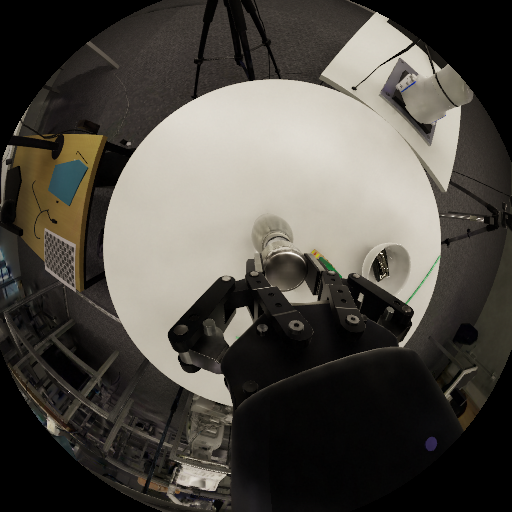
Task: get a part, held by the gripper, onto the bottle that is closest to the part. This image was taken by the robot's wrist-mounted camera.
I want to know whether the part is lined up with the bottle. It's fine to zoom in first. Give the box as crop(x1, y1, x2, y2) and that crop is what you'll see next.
crop(240, 200, 340, 300)
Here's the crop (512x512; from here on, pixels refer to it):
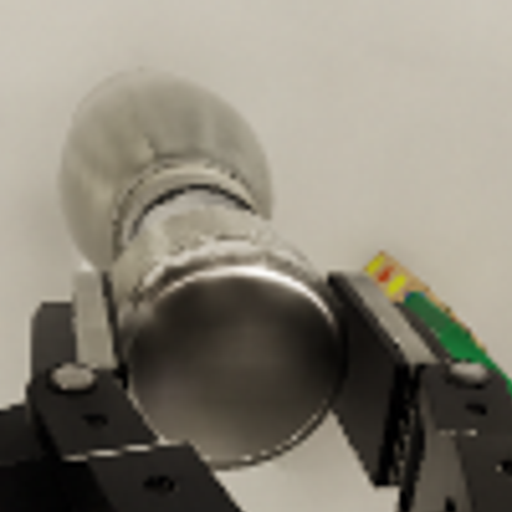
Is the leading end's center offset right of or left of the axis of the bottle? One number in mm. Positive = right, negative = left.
-2
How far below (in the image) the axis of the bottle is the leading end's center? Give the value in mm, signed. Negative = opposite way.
1
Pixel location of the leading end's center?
(207, 308)
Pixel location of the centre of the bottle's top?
(197, 257)
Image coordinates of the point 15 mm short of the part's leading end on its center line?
(223, 343)
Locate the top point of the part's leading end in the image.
(213, 204)
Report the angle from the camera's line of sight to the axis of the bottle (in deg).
14
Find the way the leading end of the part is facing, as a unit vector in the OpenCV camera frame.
[-0.06, -0.37, 0.93]
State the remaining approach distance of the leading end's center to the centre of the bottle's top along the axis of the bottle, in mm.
Unclear when looking along the axis: about 19 to 41 mm. A side view would help.
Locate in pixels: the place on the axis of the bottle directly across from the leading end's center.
(219, 301)
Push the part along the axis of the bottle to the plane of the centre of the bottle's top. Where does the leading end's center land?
(187, 263)
